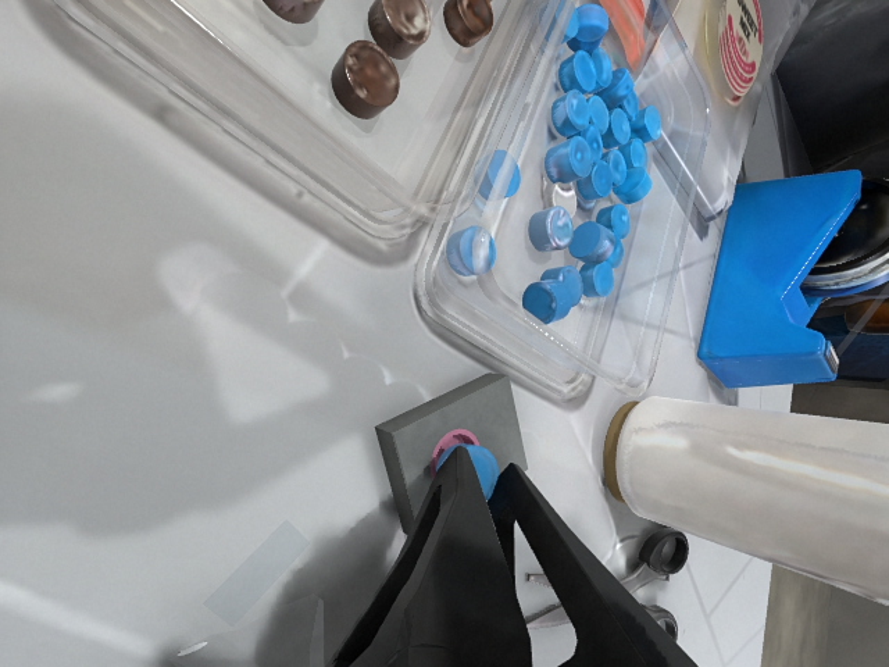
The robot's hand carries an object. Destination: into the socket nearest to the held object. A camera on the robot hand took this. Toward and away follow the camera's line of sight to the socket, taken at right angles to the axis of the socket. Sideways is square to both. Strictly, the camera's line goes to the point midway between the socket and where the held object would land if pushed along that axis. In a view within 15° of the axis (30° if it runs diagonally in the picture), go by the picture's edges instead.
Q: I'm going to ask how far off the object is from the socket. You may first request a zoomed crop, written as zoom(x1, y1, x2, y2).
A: zoom(380, 410, 520, 550)
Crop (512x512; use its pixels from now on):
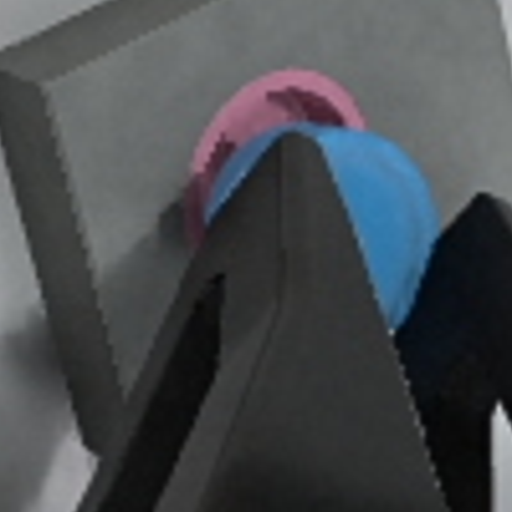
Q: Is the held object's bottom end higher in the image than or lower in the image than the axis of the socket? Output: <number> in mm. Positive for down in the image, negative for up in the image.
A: 3
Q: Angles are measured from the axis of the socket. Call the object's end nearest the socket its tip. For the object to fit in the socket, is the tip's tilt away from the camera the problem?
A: Yes
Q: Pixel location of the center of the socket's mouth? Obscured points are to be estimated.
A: (281, 187)
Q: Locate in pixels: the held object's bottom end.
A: (292, 221)
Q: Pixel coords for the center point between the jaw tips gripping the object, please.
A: (360, 204)
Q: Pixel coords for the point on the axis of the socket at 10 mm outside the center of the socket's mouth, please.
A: (347, 214)
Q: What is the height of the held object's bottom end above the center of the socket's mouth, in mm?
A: 3 mm
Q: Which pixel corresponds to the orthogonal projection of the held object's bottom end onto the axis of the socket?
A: (300, 195)
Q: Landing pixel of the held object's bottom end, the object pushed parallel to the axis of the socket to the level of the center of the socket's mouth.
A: (273, 213)
